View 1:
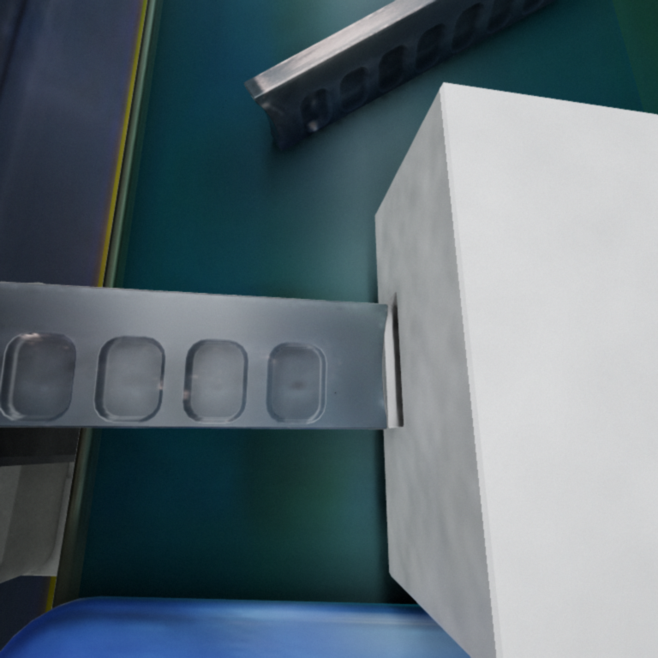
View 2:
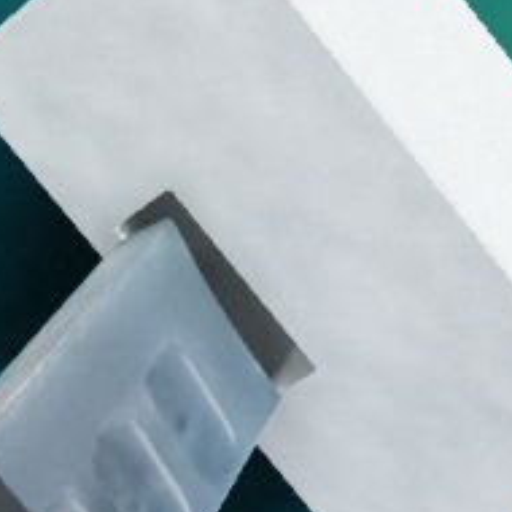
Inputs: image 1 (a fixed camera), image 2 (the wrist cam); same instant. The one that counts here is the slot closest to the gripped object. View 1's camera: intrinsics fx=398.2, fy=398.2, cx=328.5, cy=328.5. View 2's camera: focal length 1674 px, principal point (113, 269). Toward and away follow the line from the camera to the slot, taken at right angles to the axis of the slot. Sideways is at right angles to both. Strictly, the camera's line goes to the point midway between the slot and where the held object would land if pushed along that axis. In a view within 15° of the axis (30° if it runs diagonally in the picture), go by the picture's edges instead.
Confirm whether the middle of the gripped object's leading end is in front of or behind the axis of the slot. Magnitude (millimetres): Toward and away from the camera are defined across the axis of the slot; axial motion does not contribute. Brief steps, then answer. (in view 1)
View 1: leading end at (382, 366), slot at (392, 360)
View 2: leading end at (201, 319), slot at (214, 299)
Let g be the gap along the axis, d the offset away from view 1's camera, and s the offset downward in view 1
s ≈ 1.7 mm
In view 1 it looks 2.6 mm out along the axis: 0.95 g + 0.32 d = 2.6
In view 2 it looks 3.7 mm out along the axis: 0.53 g + 0.74 d + 0.42 s = 3.7
Solving: g = 1.8 mm, d = 2.7 mm
Answer: 2.7 mm behind
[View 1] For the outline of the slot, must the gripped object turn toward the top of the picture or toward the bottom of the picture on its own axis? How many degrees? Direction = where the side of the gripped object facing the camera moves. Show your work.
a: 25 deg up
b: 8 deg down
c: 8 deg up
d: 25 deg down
Across its leading end, its midline runs from (382, 427) to (383, 306)
Matched to the slot, that would run from (385, 427) to (380, 309)
So it's rolled about 8° toward the bottom of the picture
Answer: c
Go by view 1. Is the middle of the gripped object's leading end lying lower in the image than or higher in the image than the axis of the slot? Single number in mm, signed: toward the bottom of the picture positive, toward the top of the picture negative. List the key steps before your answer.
Leading end at (382, 366), slot at (392, 360)
Gap along the axis ≈ 1.9 mm
Pushed straight in, it lands at (389, 366)
Its miss has a component of 6.1 px toward the bottom of the picture
Scale that way ≈ 3.63 px/mm
Offset = 6.1 / 3.63 = 1.7 mm
Answer: +1.7
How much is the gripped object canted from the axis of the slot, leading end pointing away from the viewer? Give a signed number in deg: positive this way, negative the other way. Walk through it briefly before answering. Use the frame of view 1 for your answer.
Leading end at (382, 366)
50 mm back along its center line: (196, 360)
If it were straight, that would be at (196, 360)
The difference has a component of 0.0 px toward the viewer
At about 0.64 px/mm, that's 0.0 / 0.64 = 0.0 mm
Its rear end leans asin(0.0 / 50) = 0° that way
Answer: 0
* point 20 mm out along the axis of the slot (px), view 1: (320, 357)
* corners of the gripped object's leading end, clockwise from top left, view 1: (378, 309), (388, 303), (388, 429), (377, 425)
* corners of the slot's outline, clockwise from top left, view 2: (112, 229), (169, 187), (317, 369), (258, 405)
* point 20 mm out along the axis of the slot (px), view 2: (171, 360)
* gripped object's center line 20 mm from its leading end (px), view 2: (157, 381)
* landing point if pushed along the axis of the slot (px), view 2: (205, 314)
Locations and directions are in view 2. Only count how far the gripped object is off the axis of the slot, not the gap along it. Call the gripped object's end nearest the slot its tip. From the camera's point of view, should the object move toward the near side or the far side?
Toward the near side.
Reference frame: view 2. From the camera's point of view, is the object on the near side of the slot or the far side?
The far side.
